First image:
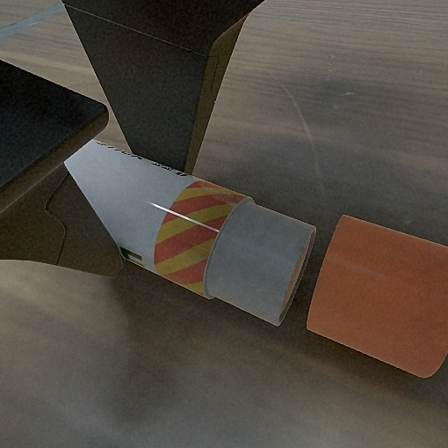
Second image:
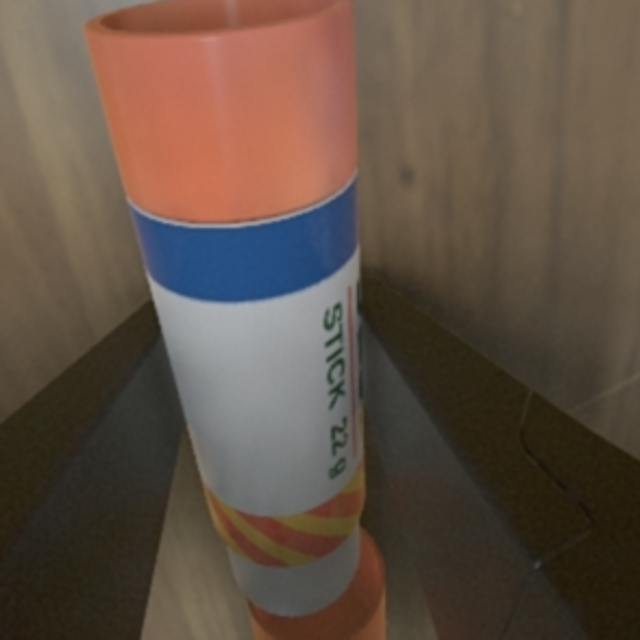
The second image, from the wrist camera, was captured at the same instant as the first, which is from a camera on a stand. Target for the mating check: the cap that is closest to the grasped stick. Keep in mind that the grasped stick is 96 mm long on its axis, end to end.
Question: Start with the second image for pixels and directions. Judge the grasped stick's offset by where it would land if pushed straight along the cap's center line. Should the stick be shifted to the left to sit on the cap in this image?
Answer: No
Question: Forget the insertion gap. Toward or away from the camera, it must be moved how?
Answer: Toward the camera
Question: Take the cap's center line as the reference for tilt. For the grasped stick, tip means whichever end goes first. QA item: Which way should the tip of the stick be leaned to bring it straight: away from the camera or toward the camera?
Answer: The tip should be leaned 5° toward the camera.
